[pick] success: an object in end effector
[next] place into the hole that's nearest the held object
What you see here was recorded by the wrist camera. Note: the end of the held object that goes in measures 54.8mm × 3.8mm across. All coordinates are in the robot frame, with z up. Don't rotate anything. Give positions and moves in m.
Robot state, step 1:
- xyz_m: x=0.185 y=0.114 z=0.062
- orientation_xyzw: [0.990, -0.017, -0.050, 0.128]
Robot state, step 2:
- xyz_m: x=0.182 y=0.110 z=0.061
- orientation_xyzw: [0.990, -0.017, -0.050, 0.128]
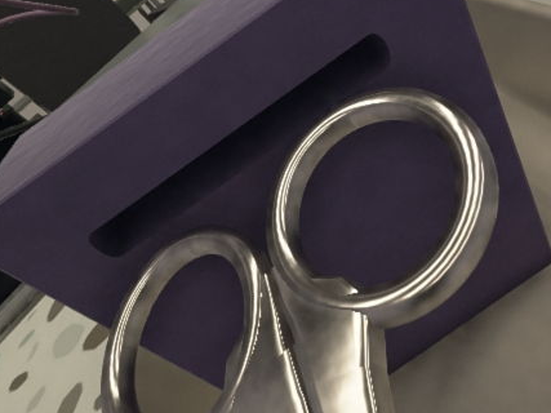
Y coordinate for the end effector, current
0.110 m
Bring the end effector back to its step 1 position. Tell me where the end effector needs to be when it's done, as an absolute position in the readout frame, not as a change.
x=0.185 y=0.114 z=0.062
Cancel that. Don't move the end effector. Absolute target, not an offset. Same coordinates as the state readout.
x=0.182 y=0.110 z=0.061
